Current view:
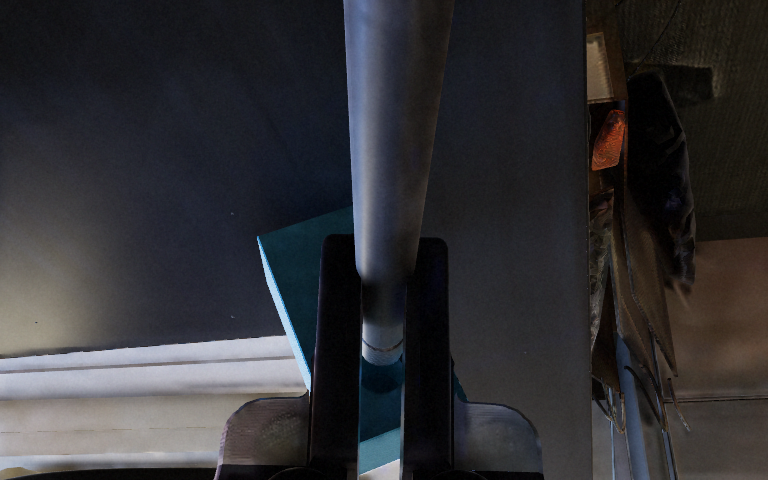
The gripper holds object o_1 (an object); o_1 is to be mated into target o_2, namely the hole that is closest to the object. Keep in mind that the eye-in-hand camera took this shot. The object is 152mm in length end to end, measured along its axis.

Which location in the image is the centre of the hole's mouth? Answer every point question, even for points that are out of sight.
(379, 371)
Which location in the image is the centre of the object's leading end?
(381, 347)
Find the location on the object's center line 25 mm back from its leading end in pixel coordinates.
(383, 312)
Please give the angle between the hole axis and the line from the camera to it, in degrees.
21
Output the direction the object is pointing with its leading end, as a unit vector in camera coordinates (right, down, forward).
[-0.02, 0.37, 0.93]
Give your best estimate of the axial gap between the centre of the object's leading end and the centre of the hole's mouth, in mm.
5.9
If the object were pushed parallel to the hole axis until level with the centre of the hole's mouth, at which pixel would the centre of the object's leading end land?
(380, 357)
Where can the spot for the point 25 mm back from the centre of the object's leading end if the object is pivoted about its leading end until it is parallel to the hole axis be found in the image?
(383, 293)
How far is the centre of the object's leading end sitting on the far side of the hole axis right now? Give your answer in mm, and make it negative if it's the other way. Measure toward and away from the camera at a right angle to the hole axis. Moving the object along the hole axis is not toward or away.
3.1
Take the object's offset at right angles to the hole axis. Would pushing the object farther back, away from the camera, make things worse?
Yes
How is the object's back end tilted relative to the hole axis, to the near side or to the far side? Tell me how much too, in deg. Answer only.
9 degrees to the near side
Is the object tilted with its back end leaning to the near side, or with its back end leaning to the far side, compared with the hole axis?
Near side
